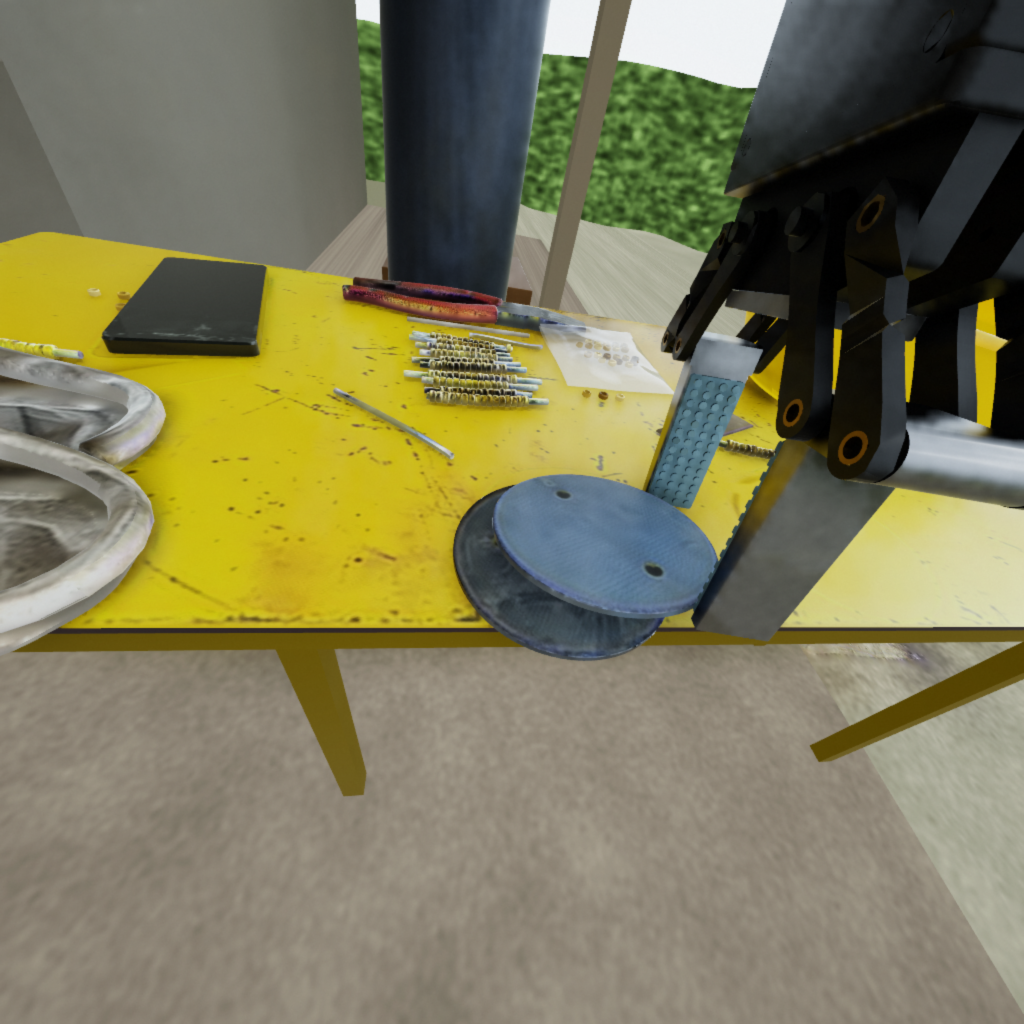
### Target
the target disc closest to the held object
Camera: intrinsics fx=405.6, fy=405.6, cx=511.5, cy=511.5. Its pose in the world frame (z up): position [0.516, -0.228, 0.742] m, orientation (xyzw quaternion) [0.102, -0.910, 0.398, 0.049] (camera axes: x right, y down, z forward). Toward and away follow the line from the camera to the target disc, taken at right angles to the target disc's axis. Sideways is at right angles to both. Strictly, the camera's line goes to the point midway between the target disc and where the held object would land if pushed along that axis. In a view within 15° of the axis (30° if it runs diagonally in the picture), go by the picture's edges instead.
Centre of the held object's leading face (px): [601, 532]
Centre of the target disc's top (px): [563, 553]
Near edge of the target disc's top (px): [521, 642]
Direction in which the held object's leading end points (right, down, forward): [-0.13, 0.83, 0.55]
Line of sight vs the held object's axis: 57°
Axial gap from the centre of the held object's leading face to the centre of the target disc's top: 9 mm
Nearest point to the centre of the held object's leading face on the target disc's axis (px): [569, 537]
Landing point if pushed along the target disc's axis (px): [594, 548]
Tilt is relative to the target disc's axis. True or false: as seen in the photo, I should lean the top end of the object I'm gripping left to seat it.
False
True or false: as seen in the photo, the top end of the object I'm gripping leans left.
True
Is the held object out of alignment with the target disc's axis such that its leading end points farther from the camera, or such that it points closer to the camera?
Closer
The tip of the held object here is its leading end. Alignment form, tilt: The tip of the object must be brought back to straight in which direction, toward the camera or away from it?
The tip must be brought back 8° away from the camera.
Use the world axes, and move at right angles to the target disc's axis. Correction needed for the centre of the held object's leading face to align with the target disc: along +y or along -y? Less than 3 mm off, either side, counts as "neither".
+y
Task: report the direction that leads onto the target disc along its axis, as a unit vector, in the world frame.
[0.00, 0.00, -1.00]
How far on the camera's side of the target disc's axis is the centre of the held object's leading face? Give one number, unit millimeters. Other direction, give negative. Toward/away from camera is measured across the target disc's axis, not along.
-10
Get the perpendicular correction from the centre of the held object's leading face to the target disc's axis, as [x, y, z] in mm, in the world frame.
[12.8, 6.5, 0.0]
